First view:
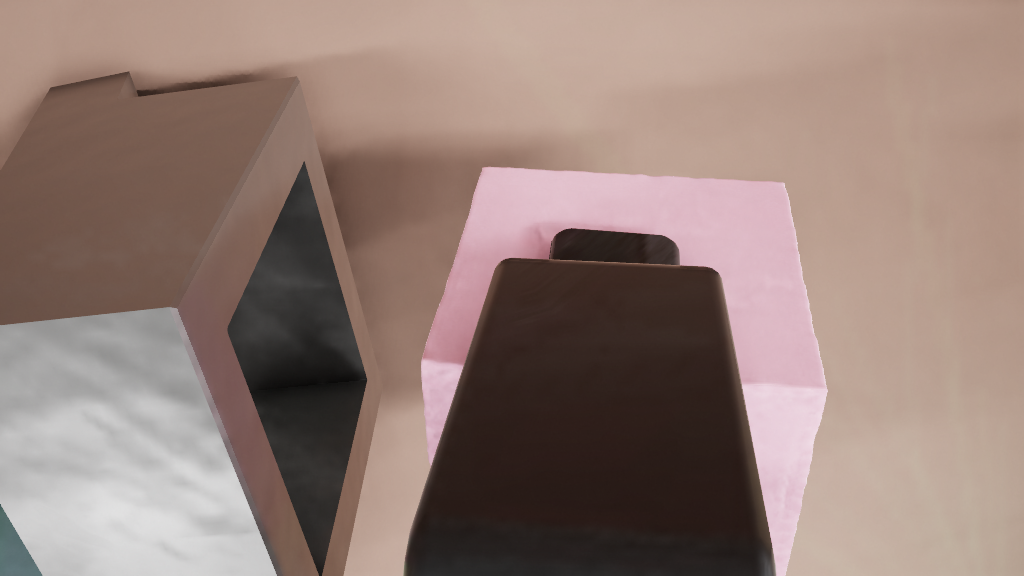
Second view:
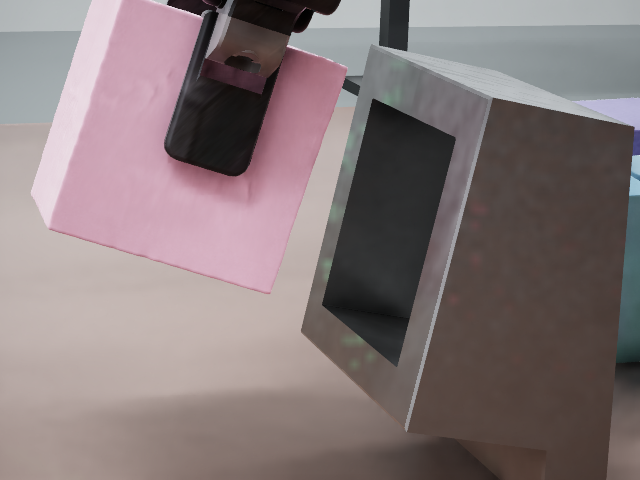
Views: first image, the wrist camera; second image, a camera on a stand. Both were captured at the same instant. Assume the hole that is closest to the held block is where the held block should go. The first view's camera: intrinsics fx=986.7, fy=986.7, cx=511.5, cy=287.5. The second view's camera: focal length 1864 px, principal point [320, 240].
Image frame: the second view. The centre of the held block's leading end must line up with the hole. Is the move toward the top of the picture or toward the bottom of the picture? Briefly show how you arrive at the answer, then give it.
Leading end at [288, 166], hole at [384, 226]
Gap along the axis ≈ 32.1 mm
Pushed straight in, it lands at [396, 186]
Its miss has a component of 41.6 px toward the top of the picture
Scale that way ≈ 3.61 px/mm
Offset = 41.6 / 3.61 = 11.5 mm
=> down
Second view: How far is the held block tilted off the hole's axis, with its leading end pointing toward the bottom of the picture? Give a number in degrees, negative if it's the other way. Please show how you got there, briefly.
Leading end at [288, 166]
50 mm back along its center line: [112, 111]
If it were straight, that would be at [110, 134]
The difference has a component of 22.8 px toward the top of the picture
At about 3.83 px/mm, that's 22.8 / 3.83 = 6.0 mm
Its rear end leans asin(6.0 / 50) = 7° that way, so its leading end points toward the bottom of the picture
=> 7
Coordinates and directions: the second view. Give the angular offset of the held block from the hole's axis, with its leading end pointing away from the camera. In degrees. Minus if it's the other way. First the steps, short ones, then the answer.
If it were straight, the held block would be seen about 70° from end-on
It's seen about 76° from end-on
Its rear end leans 76 - 70 = 6° further from the camera, so its leading end points nearer to the camera
=> -6
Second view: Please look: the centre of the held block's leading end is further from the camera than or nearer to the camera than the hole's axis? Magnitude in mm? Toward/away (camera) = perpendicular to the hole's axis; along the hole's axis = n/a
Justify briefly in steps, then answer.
The second view: leading end at [288, 166], hole at [384, 226]
The first view: leading end at [459, 377], hole at [311, 360]
Let g be the gap along the axis, d the offset away from the second view's camera, and s the offset downward in the second view
s ≈ -11.5 mm
In the second view it looks 28.3 mm out along the axis: 0.92 g + 0.4 d = 28.3
In the first view it looks 6.2 mm across the axis (down is positive): 0.7 d - 0.71 s = 6.2
Solving: g = 32.0 mm, d = -2.8 mm
=> nearer, 2.8 mm
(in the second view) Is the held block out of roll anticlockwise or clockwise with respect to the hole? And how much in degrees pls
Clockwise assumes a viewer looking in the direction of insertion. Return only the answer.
anticlockwise, 2°
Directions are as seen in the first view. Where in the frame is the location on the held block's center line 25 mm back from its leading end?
[589, 385]
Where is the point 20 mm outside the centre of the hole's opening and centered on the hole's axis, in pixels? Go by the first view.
[406, 350]
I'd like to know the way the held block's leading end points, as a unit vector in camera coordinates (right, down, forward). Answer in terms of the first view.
[-0.99, -0.05, 0.11]
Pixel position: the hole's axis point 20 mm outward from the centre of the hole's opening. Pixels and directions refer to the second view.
[318, 215]
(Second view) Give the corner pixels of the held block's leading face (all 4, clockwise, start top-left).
[301, 47], [352, 68], [274, 299], [232, 253]
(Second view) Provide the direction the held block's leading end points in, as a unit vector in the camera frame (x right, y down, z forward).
[0.92, 0.28, 0.27]
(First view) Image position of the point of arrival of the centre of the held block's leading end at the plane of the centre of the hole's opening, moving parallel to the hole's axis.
[299, 393]
